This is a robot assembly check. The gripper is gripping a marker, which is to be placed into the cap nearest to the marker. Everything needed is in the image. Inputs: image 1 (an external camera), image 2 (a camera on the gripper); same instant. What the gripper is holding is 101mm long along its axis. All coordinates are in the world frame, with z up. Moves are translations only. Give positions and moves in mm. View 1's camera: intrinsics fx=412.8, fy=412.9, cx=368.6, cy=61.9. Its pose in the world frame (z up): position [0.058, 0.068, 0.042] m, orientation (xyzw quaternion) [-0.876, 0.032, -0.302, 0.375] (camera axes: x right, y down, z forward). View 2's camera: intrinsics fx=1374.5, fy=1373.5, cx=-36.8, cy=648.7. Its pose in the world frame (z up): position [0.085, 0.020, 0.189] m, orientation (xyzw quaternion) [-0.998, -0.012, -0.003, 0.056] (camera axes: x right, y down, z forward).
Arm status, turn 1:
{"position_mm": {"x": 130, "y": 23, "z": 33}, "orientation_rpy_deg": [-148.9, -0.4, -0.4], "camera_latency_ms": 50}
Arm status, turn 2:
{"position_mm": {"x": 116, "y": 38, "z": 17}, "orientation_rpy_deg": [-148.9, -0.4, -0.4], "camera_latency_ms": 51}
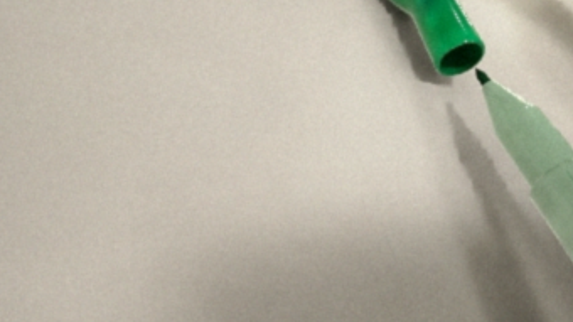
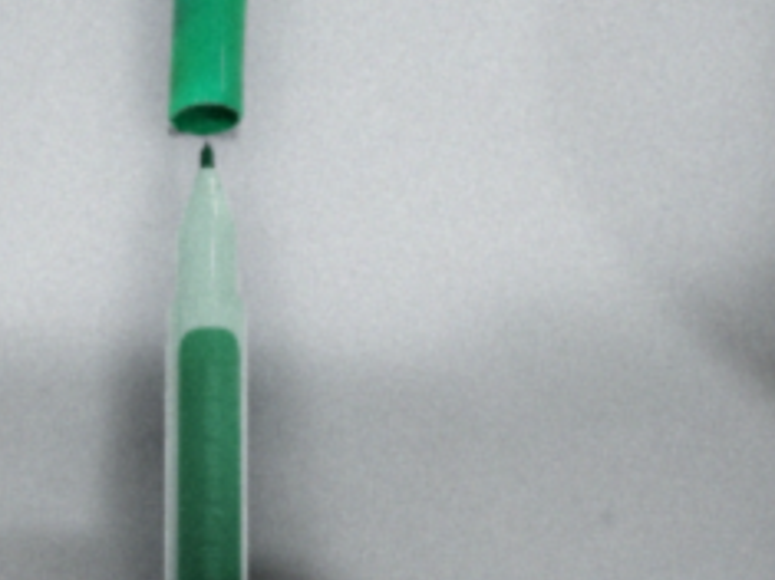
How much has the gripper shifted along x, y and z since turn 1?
{"x": -14, "y": 15, "z": -16}
